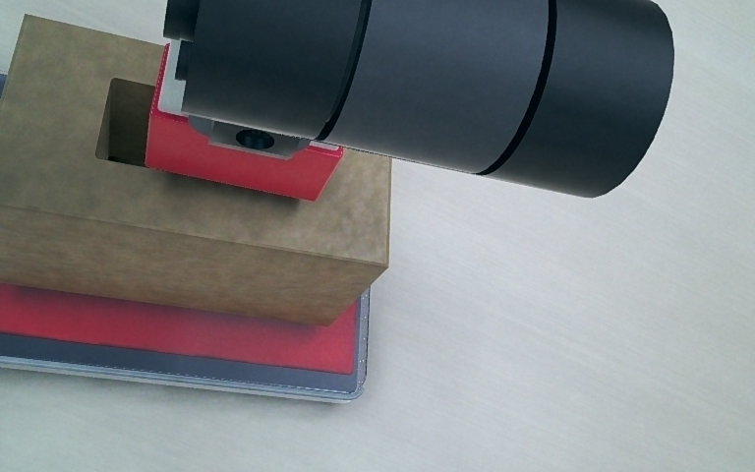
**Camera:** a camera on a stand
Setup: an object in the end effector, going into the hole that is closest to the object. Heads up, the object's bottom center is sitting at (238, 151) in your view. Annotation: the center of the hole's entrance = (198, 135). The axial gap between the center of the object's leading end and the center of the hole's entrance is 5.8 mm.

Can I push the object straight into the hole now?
Not yet. Move the object 9.5 mm left and 4.2 mm to the far side. Then slide it straight in.
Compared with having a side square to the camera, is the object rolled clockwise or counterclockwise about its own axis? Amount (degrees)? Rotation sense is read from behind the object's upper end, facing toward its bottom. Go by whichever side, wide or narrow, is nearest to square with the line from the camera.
Counterclockwise, 8°
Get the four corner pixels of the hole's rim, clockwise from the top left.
(111, 76), (291, 115), (283, 193), (94, 158)
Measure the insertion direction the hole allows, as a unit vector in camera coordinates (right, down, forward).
[-0.33, 0.38, 0.87]
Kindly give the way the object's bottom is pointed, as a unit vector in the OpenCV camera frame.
[-0.32, 0.37, 0.87]
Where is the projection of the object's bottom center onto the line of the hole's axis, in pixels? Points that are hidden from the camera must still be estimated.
(201, 122)
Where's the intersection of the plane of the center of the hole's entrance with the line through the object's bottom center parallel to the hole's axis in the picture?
(234, 163)
